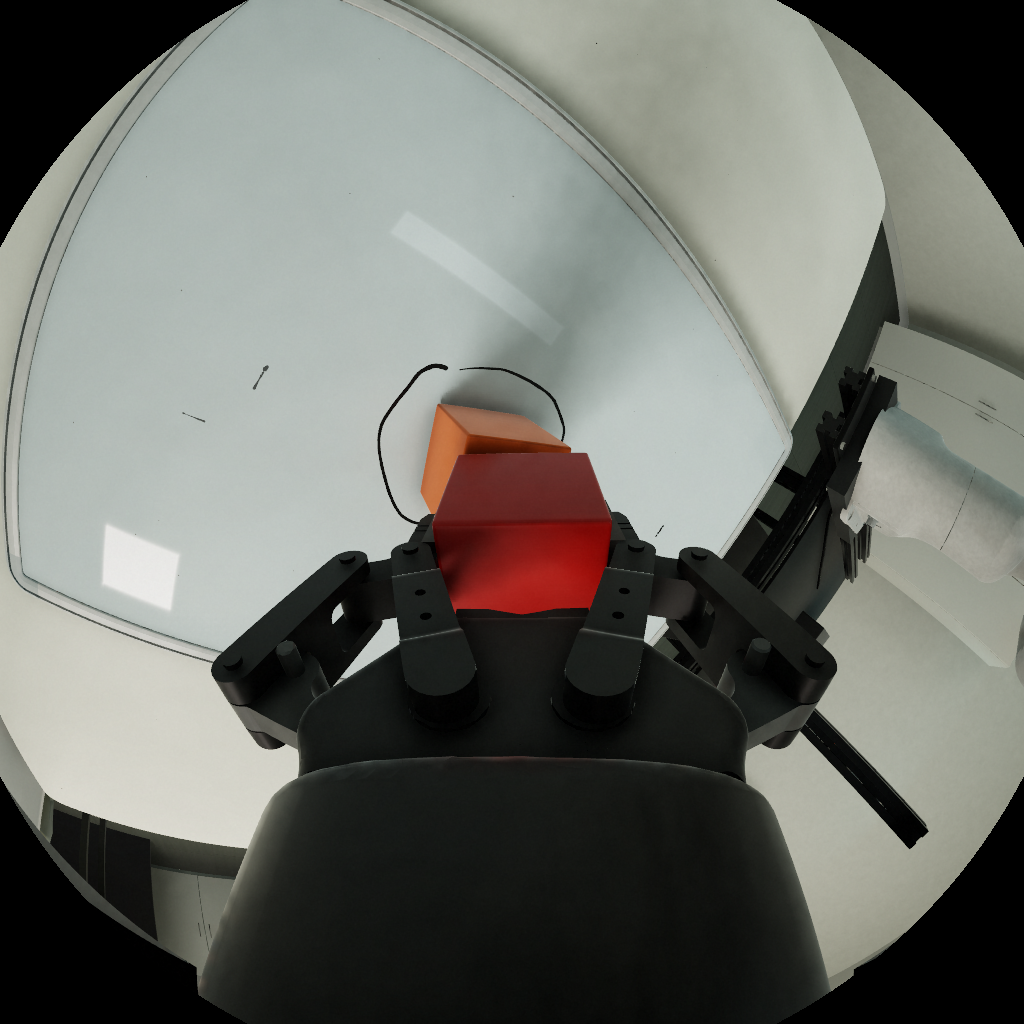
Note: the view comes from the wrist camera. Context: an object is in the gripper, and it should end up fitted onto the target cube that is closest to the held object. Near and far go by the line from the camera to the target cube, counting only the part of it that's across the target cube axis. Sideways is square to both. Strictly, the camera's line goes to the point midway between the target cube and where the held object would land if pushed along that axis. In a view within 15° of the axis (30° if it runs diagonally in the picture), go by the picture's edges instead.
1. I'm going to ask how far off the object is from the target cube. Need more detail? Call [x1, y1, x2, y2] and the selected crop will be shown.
[350, 300, 690, 640]
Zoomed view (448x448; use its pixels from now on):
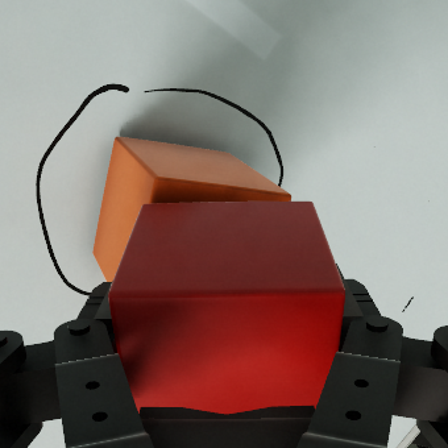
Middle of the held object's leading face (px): (228, 275)
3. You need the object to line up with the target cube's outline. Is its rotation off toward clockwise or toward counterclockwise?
It's off toward counterclockwise.
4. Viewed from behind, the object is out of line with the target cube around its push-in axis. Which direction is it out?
Counterclockwise
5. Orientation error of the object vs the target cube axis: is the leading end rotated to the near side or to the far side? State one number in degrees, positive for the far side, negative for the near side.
+17
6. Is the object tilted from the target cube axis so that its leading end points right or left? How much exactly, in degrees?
Right, 20°
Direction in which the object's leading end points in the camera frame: [0.03, -0.51, 0.86]
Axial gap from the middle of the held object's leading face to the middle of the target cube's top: 1.28 cm
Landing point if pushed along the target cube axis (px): (212, 256)
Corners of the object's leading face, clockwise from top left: (141, 202), (313, 199), (304, 338), (156, 339)
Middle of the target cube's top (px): (210, 257)
